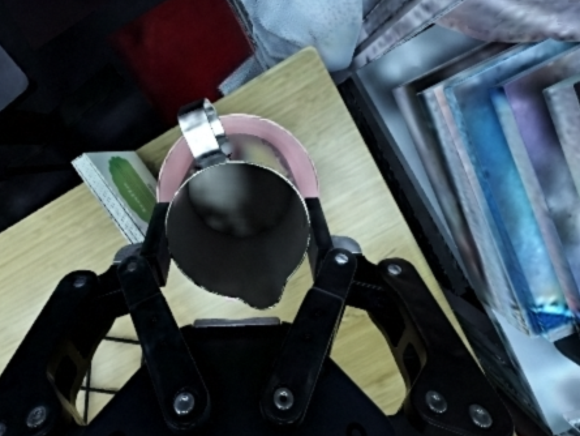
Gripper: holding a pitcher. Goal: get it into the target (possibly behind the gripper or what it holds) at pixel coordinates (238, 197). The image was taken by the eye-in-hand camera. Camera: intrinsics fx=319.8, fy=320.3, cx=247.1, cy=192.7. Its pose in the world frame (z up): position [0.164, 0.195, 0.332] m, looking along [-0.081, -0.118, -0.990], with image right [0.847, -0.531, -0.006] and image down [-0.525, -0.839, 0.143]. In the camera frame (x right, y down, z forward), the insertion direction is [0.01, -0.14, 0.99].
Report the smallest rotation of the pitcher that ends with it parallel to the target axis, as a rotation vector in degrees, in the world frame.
[-7, 3, 0]

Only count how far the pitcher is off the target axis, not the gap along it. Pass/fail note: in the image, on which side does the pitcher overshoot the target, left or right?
Right

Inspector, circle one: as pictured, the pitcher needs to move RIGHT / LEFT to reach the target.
Left

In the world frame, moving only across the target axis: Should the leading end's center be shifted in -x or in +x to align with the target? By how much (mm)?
-x, 6.4 mm

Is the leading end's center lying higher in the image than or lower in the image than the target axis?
Higher

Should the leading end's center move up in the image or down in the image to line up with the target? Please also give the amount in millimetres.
Down, 9.3 mm

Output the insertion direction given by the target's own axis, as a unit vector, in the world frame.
[0.00, 0.00, -1.00]

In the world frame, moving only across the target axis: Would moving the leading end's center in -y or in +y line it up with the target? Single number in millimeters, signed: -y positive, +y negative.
7.0

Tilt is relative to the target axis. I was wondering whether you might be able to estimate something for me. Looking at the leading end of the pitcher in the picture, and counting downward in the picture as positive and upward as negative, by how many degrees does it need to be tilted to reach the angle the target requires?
+7.8°

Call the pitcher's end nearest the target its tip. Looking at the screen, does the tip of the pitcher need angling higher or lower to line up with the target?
Lower
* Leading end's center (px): (240, 187)
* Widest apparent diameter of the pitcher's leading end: 107 px
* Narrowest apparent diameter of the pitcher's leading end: 103 px
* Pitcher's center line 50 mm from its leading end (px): (239, 210)
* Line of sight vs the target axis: 9.2°

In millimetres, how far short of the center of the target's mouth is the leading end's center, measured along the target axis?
Can't tell exactly when looking along the axis: roughly 0 to 18 mm. A look from the side would help.
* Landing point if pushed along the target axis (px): (240, 185)
